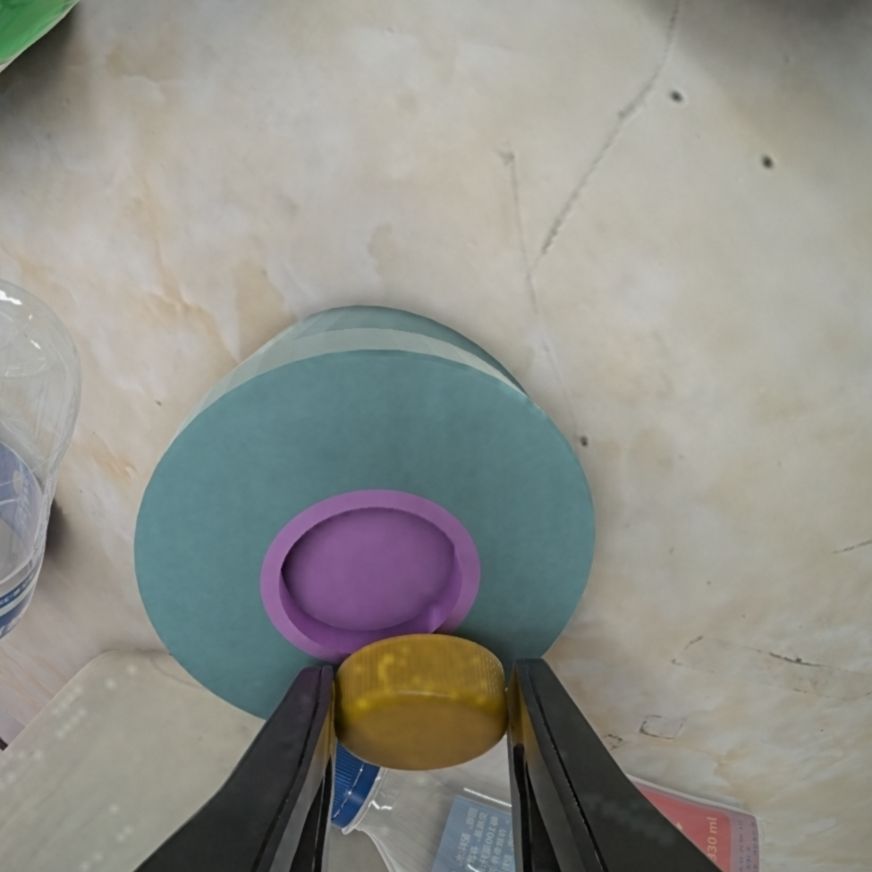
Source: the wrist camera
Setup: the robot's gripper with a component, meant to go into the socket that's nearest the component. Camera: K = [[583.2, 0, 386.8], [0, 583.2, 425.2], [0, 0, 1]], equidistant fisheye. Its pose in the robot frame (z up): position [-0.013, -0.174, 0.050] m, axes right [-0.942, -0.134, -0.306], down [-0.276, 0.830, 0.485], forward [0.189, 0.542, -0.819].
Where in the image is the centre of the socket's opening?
(371, 587)

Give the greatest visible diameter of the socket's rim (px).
184

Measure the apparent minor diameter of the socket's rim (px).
146

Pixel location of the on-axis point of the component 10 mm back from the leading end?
(421, 732)

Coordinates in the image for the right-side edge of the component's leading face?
(503, 675)

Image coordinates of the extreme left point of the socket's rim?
(281, 602)

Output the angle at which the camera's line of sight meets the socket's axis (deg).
37

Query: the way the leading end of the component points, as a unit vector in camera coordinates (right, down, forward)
[0.00, -0.51, 0.86]

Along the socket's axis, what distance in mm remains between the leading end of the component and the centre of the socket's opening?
6.3 mm

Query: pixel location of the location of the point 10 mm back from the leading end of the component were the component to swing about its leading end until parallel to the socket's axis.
(429, 726)

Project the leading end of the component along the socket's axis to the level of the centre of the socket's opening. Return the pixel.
(414, 660)

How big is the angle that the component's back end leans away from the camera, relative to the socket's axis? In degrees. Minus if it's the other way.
9

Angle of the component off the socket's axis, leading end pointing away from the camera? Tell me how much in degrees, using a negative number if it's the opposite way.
-9

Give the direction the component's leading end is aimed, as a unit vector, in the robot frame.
[0.30, 0.04, -0.95]

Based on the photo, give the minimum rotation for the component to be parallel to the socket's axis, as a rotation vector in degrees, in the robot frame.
[10, -5, 3]

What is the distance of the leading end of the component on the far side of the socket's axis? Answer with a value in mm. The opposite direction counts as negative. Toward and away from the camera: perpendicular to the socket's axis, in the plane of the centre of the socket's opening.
18.8

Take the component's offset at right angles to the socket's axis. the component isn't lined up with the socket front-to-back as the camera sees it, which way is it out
back, away from the camera

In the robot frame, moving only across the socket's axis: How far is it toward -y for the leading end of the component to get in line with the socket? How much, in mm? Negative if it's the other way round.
16.5
